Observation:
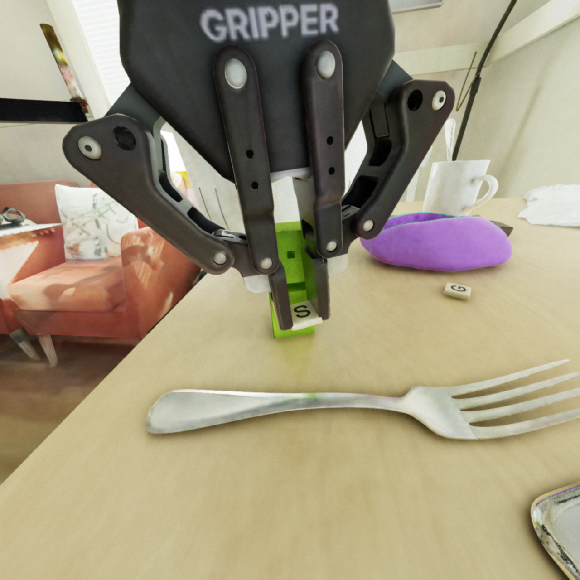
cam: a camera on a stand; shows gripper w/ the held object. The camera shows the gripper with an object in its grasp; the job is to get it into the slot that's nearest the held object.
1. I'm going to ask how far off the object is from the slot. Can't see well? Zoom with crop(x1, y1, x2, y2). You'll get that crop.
crop(230, 240, 330, 340)
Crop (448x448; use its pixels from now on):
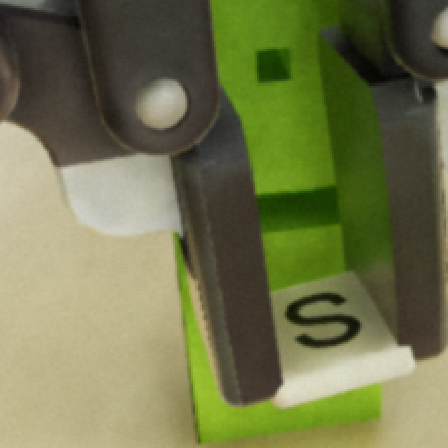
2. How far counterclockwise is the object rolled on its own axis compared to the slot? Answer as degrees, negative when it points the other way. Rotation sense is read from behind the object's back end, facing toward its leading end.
6
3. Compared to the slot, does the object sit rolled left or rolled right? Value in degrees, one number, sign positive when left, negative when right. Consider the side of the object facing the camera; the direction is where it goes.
6
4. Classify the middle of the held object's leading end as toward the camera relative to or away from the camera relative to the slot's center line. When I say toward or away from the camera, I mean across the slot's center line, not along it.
away
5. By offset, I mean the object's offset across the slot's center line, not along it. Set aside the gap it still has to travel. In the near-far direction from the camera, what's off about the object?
It's too far from the camera.
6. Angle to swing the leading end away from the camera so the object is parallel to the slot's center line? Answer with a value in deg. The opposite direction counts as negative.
1
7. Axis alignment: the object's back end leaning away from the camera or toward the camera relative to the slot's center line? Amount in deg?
away, 1°
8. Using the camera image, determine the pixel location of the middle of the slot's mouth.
(280, 212)
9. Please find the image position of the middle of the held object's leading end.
(304, 294)
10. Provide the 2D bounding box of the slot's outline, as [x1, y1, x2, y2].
[208, 184, 350, 240]
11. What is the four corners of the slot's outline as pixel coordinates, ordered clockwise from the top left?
(208, 200), (350, 184), (350, 223), (212, 240)
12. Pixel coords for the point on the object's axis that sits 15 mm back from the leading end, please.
(336, 359)
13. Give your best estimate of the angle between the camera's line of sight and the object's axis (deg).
37°
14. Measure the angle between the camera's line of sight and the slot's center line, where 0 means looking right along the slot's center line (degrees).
30°
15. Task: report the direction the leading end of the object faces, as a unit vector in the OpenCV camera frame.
[-0.23, -0.48, 0.84]
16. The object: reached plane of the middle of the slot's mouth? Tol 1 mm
no
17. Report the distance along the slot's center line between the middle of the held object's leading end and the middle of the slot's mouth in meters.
0.0125 m
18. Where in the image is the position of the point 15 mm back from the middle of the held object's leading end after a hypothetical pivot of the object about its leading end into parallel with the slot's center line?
(326, 360)
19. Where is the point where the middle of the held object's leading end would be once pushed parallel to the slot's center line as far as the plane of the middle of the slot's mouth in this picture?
(289, 248)
